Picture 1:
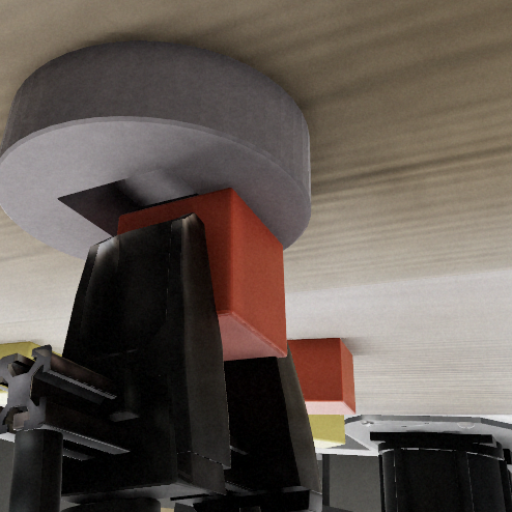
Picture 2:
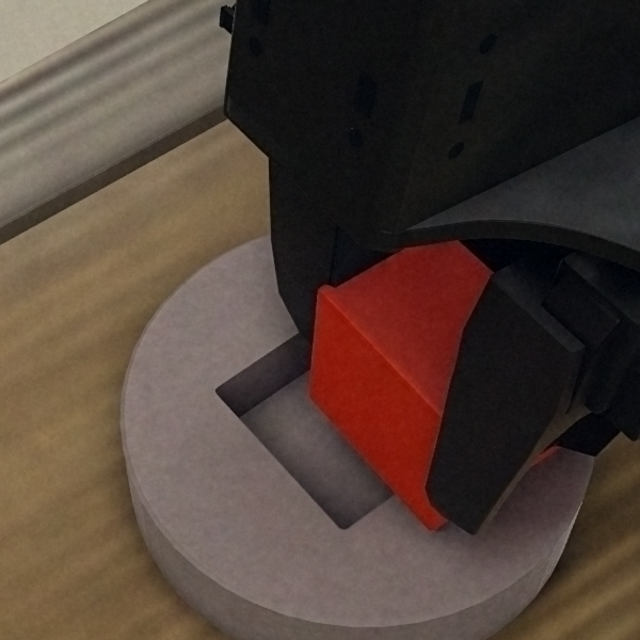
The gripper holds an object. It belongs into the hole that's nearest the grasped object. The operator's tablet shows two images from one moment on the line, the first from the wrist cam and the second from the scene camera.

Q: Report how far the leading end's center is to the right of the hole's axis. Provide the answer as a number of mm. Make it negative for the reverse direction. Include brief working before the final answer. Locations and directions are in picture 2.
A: Leading end at (440, 416), hole at (353, 404)
Gap along the axis ≈ 0.7 mm
Pushed straight in, it lands at (439, 418)
Its miss has a component of 87.8 px to the right
Scale that way ≈ 6.62 px/mm
Offset = 87.8 / 6.62 = 13.3 mm
=> 13.3

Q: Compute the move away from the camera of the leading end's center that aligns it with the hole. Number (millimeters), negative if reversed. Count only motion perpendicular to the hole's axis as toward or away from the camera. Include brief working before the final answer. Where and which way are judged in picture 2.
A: Picture 2: leading end at (440, 416), hole at (353, 404)
Picture 1: leading end at (202, 229), hole at (149, 215)
Let g be the gap along the axis, d the offset away from picture 2's camera, and s the offset to the right in picture 2
s ≈ 13.3 mm
In picture 2 it looks -0.6 mm out along the axis: 0.52 g + 0.86 d - 0.05 s = -0.6
In picture 1 it looks 1.9 mm out along the axis: 0.89 g - 0.46 d + 0.08 s = 1.9
Solving: g = 0.7 mm, d = -0.4 mm
=> 0.4

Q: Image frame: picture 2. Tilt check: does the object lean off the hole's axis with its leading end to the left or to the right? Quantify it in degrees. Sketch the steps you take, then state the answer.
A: Leading end at (440, 416)
20 mm back along its center line: (457, 341)
If it were straight, that would be at (453, 344)
The difference has a component of 3.3 px to the right
At about 7.27 px/mm, that's 3.3 / 7.27 = 0.5 mm
Its back end leans asin(0.5 / 20) = 1° that way, so its leading end points to the left
=> Left, 1 deg

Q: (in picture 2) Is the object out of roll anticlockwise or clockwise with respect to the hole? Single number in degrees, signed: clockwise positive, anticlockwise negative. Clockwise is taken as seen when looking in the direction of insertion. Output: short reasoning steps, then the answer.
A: Across its leading end, its midline runs from (378, 352) to (505, 485)
Matched to the hole, that would run from (376, 354) to (508, 483)
So it's rolled about 2° clockwise
=> 2
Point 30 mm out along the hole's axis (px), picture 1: (134, 340)
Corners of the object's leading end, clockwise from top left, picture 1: (117, 214), (231, 185), (283, 244), (180, 264)
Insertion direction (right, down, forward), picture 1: [0.11, -0.88, 0.46]
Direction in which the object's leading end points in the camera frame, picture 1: [0.07, -0.87, 0.49]
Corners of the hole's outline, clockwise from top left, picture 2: (213, 390), (362, 290), (498, 419), (342, 531)
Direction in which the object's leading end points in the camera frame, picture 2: [0.07, 0.58, 0.81]
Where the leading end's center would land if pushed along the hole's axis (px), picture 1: (203, 227)

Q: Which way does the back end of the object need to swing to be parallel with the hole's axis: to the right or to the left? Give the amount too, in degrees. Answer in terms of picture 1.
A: Left, 2 deg

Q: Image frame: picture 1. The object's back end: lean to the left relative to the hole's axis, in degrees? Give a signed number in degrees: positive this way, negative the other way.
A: -2
